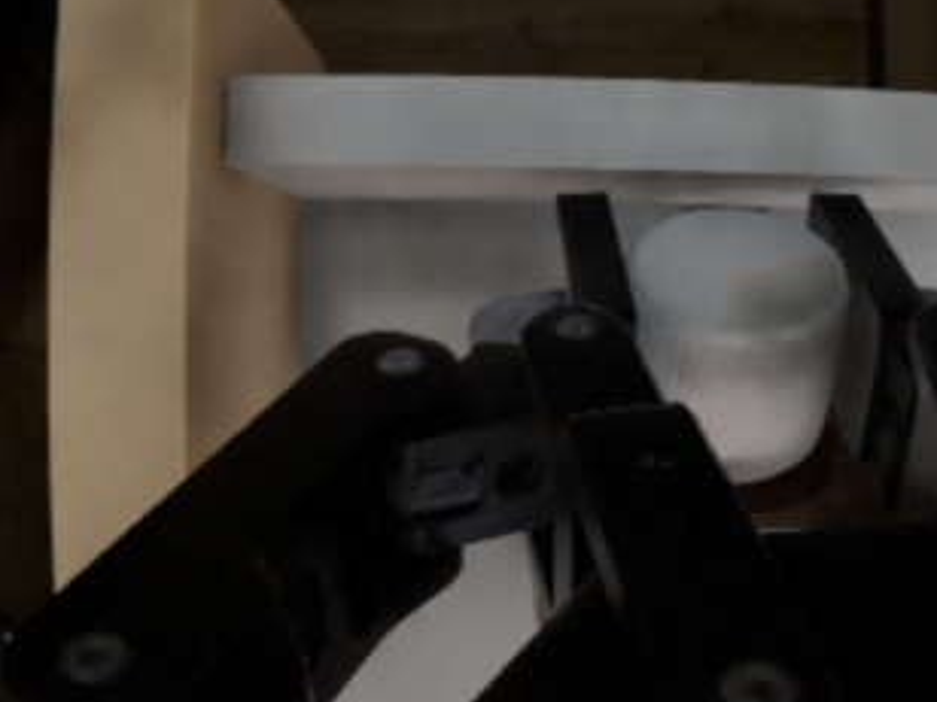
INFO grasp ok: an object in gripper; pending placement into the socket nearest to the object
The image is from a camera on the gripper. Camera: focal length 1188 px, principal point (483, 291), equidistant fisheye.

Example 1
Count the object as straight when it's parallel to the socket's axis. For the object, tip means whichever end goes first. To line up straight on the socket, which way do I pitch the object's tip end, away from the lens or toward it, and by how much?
Toward the lens, 8°
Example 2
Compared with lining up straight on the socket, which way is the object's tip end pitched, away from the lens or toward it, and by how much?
Away from the lens, 8°
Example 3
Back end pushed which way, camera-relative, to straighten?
Away from the camera.
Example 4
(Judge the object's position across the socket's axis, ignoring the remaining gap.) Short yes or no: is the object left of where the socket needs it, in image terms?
Yes
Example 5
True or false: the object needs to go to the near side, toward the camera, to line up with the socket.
True
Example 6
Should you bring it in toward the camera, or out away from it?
In toward the camera
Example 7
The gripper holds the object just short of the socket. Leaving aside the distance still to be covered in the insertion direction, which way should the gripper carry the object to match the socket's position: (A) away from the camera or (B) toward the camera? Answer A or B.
B
